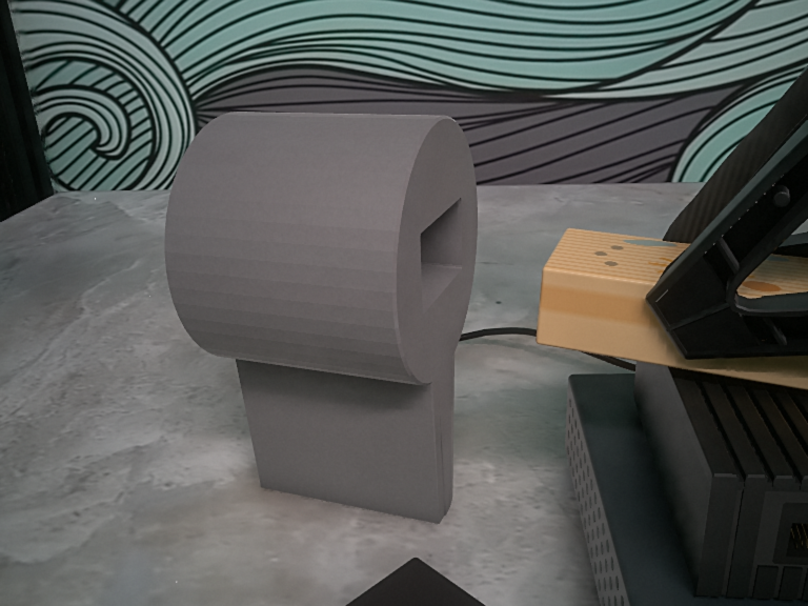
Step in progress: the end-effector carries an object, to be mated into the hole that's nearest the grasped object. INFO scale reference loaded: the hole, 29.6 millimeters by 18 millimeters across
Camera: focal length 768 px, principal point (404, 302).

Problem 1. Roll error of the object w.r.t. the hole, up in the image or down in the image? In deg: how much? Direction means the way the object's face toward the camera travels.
1° up

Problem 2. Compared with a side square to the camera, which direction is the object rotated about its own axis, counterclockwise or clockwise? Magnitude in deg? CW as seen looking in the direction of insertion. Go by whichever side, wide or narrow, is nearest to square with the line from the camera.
21° counterclockwise

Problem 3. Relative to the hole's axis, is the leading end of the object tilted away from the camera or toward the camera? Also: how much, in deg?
1° toward

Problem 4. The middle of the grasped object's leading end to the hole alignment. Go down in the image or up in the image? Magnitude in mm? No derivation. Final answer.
4 mm up

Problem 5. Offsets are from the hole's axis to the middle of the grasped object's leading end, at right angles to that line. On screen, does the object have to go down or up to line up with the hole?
Up

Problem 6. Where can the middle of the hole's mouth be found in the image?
(443, 253)

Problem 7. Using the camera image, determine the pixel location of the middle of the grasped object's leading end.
(551, 282)

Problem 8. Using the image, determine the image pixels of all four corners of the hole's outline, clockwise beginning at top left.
(420, 234), (461, 196), (462, 268), (422, 315)

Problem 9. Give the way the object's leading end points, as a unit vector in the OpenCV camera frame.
[-0.94, -0.15, 0.32]

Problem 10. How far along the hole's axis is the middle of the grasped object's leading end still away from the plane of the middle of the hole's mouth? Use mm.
24 mm

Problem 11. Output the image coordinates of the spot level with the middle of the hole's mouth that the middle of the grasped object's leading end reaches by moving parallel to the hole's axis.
(442, 272)

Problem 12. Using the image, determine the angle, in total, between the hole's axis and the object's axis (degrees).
3
